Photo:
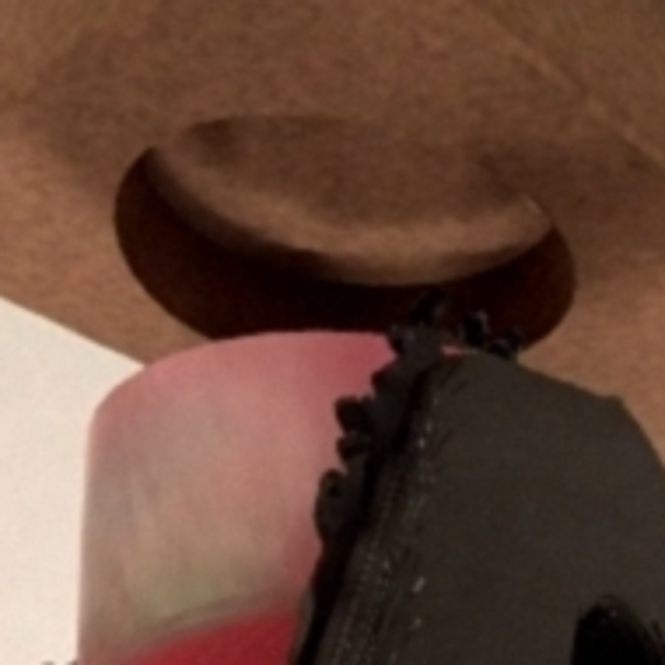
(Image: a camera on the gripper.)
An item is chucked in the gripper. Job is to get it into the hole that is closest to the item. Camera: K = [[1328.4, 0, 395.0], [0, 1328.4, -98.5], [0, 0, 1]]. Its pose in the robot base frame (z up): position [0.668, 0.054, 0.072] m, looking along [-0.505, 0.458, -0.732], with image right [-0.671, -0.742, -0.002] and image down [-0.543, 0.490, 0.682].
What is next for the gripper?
Tilt the item's back end 8° to the left, pivoting on its leading end. Then push it straight in.
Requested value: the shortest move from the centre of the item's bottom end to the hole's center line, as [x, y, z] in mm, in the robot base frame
[0.3, -0.3, 0.0]
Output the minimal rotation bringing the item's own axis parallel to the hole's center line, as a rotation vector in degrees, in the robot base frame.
[-5, 6, 0]
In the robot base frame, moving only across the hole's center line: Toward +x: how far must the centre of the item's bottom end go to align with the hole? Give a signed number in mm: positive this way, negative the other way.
0.3
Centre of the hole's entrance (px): [343, 264]
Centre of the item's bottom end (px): [336, 455]
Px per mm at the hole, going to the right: 14.2
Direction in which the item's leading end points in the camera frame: [-0.13, -0.68, 0.72]
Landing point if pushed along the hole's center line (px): [342, 267]
